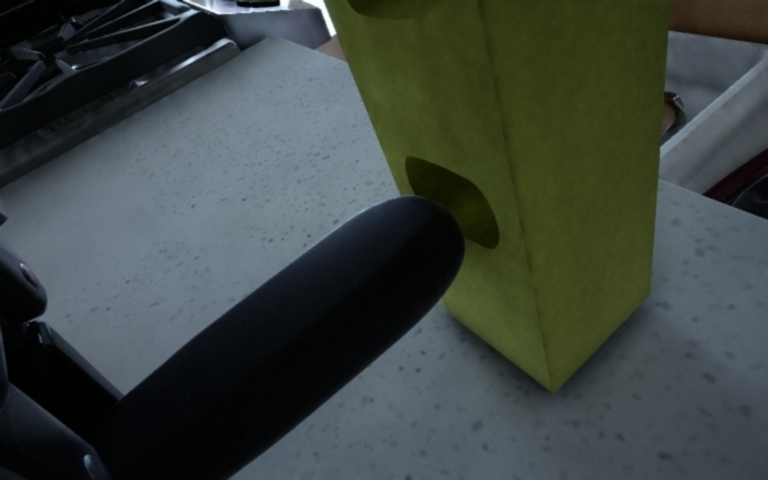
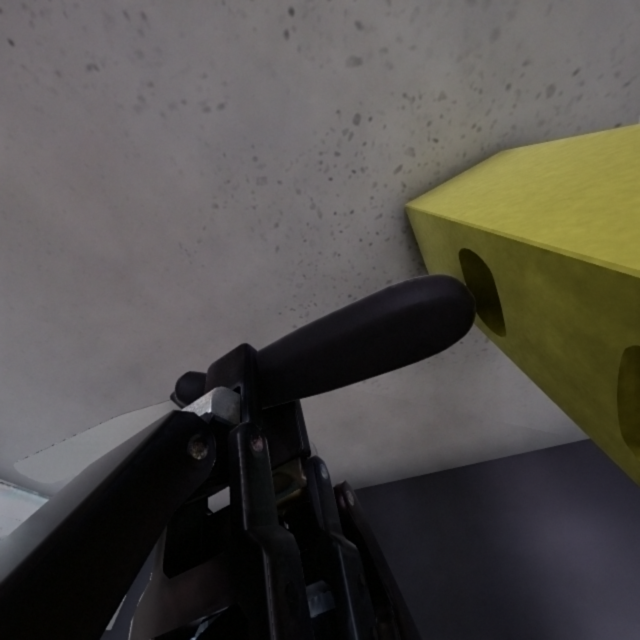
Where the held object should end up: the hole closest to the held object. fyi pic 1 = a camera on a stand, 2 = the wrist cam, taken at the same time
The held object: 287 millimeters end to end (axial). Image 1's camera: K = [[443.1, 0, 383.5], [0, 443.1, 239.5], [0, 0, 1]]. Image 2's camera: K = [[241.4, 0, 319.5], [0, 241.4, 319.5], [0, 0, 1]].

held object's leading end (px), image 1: (448, 215)
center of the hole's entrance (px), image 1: (448, 201)
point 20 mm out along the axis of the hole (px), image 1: (385, 251)
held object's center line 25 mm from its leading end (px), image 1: (368, 279)
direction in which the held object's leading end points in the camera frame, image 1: [0.76, -0.60, 0.24]
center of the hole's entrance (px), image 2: (481, 293)
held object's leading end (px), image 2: (472, 296)
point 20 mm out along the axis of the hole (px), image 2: (420, 318)
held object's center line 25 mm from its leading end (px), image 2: (400, 324)
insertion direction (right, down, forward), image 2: [0.87, -0.41, -0.27]
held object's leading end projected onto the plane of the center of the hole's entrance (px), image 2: (478, 293)
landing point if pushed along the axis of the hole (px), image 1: (454, 210)
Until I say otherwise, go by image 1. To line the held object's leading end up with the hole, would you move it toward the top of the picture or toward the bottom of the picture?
up
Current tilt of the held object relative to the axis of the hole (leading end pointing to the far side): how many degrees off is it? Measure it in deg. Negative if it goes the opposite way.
-1
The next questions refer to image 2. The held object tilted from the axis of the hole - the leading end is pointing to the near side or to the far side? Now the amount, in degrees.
1° to the near side
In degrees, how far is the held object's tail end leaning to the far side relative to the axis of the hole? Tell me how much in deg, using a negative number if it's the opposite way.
1
